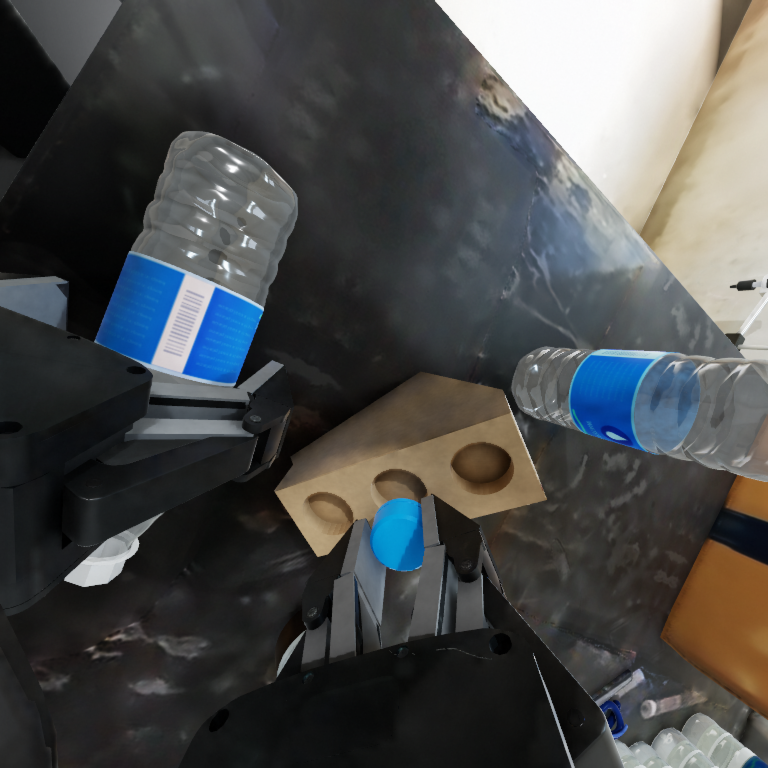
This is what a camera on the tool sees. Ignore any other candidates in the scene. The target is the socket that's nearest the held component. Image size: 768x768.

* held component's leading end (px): (403, 525)
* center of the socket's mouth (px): (398, 493)
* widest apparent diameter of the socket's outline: 58 px
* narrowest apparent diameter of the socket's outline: 46 px
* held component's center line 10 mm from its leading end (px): (402, 537)
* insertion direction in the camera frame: [0.18, -0.36, 0.92]
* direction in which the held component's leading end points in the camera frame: [0.12, -0.19, 0.97]
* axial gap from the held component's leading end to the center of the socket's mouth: 14 mm
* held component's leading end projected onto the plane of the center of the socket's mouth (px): (406, 506)
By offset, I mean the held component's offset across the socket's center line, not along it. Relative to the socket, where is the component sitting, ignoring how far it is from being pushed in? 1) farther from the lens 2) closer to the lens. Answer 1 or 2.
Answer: 1
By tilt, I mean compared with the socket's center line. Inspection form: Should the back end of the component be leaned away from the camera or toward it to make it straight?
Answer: The back end should be leaned 10° away from the camera.
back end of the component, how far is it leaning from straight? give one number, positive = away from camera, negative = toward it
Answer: -10°
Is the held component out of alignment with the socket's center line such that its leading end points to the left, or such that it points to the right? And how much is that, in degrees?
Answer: left, 2 deg
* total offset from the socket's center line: 9 mm
